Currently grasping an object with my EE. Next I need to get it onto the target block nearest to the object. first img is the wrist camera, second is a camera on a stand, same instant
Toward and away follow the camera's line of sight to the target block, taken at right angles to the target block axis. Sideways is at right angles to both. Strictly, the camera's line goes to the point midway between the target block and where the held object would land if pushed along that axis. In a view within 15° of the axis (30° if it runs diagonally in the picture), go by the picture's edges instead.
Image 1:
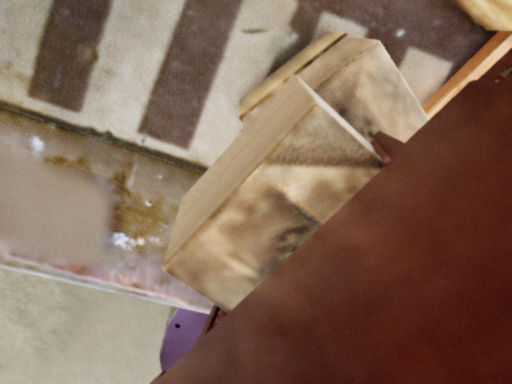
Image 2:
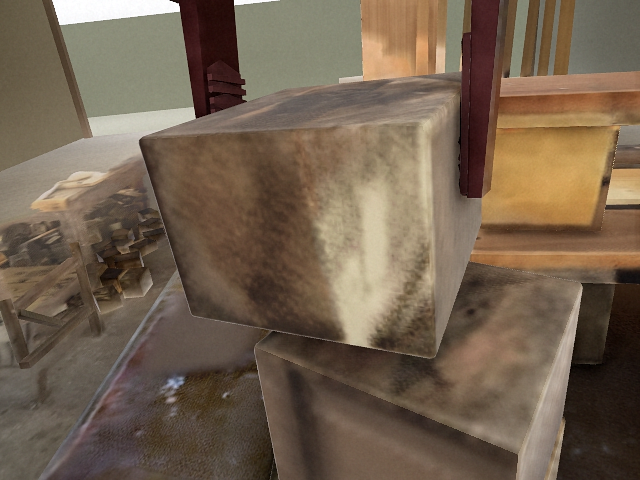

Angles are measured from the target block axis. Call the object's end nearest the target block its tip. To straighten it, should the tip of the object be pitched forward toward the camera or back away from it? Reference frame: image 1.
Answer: The tip should be pitched back away from the camera.

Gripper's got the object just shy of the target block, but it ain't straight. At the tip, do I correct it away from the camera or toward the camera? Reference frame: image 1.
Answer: Away

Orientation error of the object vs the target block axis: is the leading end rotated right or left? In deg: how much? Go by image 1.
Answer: 1° right

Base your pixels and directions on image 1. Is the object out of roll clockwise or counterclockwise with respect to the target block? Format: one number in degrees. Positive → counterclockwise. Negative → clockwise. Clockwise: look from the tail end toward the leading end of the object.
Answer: +11

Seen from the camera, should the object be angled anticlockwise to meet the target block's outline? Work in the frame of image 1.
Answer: No

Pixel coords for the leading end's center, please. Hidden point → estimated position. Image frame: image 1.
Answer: (300,194)

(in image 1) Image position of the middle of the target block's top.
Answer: (356,159)

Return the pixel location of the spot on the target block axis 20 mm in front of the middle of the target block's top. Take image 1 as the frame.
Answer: (367,172)

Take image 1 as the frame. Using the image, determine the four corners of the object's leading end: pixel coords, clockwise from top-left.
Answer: (293,72), (418,189), (305,290), (180,199)

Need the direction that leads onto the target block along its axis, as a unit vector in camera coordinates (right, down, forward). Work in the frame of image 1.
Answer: [-0.04, -0.37, 0.93]

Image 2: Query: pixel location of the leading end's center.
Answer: (350,267)

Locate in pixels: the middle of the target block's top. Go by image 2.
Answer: (425,311)

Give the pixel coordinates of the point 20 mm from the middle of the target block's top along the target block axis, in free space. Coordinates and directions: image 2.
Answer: (425,258)

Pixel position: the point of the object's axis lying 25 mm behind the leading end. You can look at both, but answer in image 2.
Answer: (342,206)

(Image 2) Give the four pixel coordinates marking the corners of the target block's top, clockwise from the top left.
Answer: (250,345), (380,242), (584,280), (520,455)

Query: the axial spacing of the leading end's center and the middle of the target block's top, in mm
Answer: 6.9

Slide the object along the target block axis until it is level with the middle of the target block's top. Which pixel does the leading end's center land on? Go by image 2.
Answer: (351,283)

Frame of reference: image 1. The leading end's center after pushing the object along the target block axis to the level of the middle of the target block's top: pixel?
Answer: (298,189)

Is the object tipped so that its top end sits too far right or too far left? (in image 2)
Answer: left
